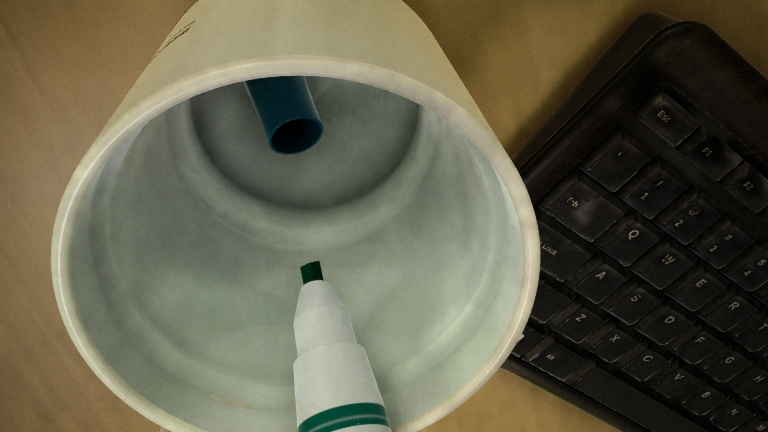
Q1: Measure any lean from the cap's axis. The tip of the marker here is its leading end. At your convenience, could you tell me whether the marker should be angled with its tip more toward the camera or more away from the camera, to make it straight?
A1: Toward
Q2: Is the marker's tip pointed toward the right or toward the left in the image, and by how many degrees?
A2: Toward the right, 7°
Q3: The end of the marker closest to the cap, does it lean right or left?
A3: It leans right.
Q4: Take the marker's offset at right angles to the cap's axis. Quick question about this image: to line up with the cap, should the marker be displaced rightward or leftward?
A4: It should be displaced rightward.
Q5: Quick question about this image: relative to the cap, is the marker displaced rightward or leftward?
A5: It's displaced leftward.
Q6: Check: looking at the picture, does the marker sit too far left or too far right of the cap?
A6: Too far left
